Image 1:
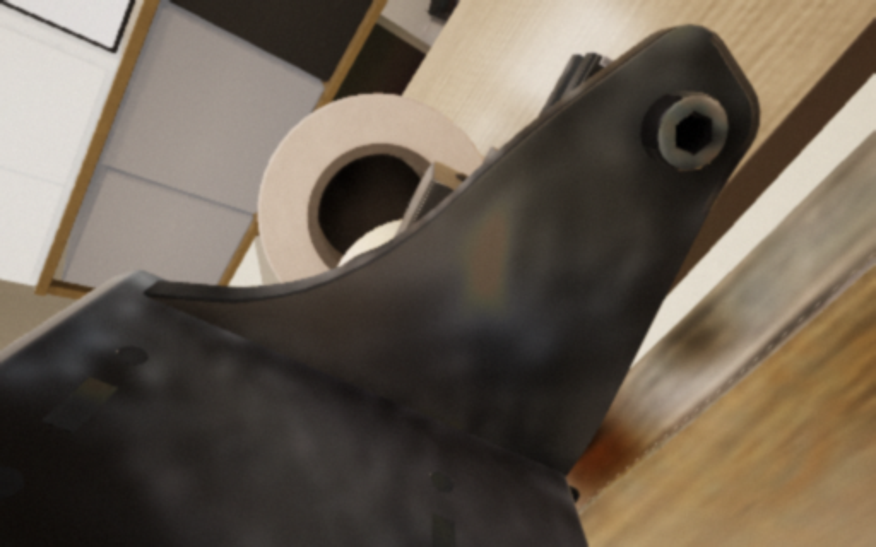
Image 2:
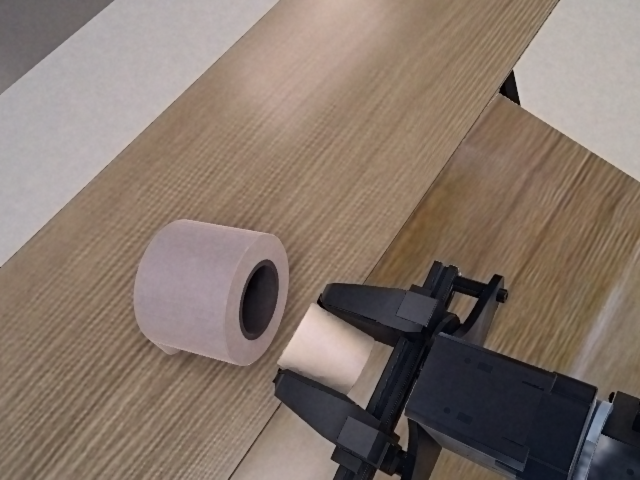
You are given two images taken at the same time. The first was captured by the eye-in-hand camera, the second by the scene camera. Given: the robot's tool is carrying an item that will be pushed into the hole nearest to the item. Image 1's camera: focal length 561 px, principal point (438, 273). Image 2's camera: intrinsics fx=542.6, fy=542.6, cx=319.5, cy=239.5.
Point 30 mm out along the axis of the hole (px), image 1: (402, 240)
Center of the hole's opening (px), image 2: (260, 299)
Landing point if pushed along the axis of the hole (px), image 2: (256, 323)
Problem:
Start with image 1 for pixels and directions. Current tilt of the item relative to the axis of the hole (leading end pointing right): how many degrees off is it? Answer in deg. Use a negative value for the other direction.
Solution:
-17
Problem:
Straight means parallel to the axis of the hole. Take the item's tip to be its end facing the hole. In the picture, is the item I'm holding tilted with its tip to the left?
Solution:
Yes
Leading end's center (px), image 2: (294, 332)
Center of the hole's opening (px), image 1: (382, 218)
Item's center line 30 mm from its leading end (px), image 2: (356, 368)
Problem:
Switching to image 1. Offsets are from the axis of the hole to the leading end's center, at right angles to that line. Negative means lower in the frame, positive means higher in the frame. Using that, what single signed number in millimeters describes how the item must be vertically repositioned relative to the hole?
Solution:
+10.2 mm
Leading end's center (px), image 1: (394, 277)
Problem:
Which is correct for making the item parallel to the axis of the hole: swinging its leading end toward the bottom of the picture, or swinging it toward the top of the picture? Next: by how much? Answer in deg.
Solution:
Down, 21°
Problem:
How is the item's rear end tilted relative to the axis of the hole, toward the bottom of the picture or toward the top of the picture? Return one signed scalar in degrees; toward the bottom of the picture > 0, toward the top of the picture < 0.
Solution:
21
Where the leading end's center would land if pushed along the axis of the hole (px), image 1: (383, 260)
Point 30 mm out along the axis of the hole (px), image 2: (325, 314)
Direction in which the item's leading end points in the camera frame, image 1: [-0.48, -0.54, 0.69]
